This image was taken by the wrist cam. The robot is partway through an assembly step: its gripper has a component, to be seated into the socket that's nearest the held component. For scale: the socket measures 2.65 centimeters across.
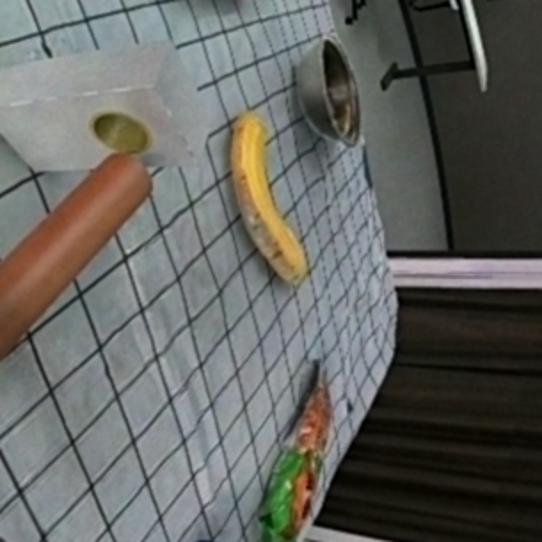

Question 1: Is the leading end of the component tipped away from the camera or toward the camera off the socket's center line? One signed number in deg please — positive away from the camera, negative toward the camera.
10
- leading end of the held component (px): (129, 175)
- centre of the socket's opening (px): (120, 133)
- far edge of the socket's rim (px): (115, 148)
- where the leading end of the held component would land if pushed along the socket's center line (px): (141, 141)
